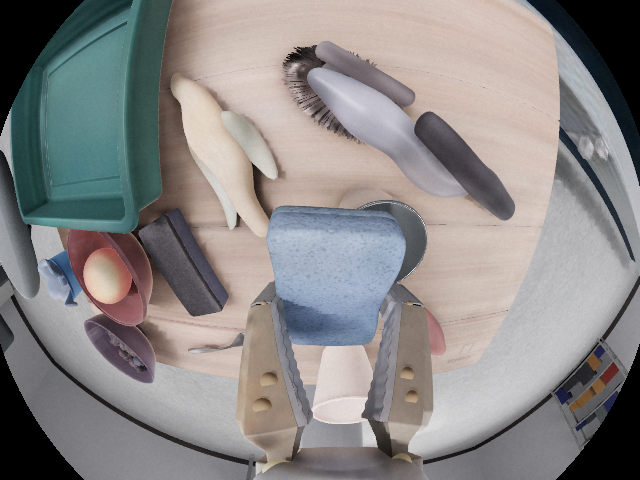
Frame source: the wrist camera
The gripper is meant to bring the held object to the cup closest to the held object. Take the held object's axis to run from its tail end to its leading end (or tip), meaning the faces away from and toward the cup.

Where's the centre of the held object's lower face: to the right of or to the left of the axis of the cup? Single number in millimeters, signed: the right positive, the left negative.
-36.9

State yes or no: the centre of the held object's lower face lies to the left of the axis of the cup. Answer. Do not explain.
Yes

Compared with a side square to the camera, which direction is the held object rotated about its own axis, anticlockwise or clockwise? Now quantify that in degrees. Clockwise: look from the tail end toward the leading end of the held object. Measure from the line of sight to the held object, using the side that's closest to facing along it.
Clockwise, 3°

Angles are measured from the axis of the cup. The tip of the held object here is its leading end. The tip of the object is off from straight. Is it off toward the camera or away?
toward

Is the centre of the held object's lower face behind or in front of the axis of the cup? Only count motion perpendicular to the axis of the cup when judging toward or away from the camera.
Behind

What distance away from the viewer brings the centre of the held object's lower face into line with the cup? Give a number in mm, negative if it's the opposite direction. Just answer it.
-4.6
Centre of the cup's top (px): [382, 248]
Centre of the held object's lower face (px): [332, 282]
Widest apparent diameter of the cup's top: 98 px
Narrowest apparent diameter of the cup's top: 84 px
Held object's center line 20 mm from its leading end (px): [333, 309]
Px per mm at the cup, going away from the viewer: 1.3
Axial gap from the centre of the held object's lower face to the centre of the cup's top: 16.3 mm
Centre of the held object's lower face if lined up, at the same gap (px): [388, 260]
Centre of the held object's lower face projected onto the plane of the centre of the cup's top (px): [331, 268]
